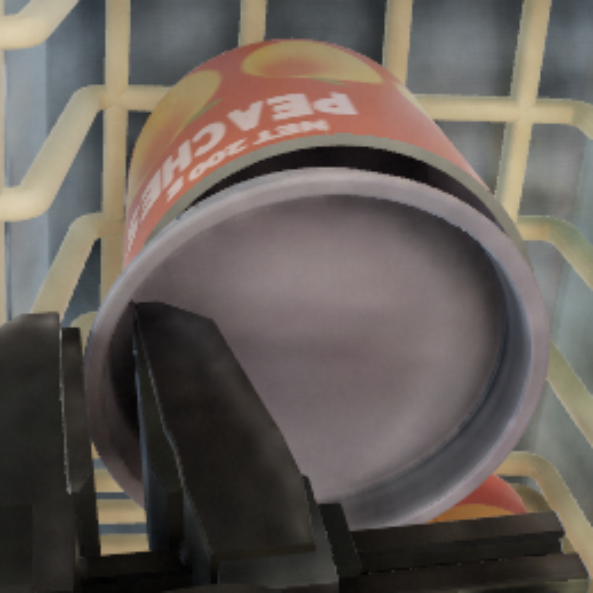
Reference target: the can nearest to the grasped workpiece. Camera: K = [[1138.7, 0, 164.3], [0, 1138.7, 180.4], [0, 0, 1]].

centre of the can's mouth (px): (328, 329)
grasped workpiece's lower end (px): (306, 347)
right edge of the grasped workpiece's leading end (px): (505, 289)
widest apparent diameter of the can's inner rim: 396 px
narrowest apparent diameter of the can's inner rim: 341 px
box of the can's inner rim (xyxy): [130, 143, 525, 492]
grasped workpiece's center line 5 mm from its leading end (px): (313, 368)
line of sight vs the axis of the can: 31 deg
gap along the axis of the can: 7.7 mm
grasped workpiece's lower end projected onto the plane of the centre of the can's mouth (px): (299, 321)
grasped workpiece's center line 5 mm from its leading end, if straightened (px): (311, 365)
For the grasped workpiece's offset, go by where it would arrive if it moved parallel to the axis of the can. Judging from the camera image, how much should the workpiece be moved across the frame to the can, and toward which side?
3.8 mm toward the right
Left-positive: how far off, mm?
3.8 mm
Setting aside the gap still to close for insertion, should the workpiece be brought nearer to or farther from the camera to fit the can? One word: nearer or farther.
farther
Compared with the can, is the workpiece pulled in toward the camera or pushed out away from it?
Pulled in
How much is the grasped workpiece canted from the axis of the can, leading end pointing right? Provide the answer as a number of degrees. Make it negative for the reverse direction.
-1
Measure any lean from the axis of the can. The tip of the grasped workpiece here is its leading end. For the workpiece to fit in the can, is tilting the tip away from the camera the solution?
Yes
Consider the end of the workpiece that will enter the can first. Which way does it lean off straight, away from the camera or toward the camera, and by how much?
Toward the camera, 6°
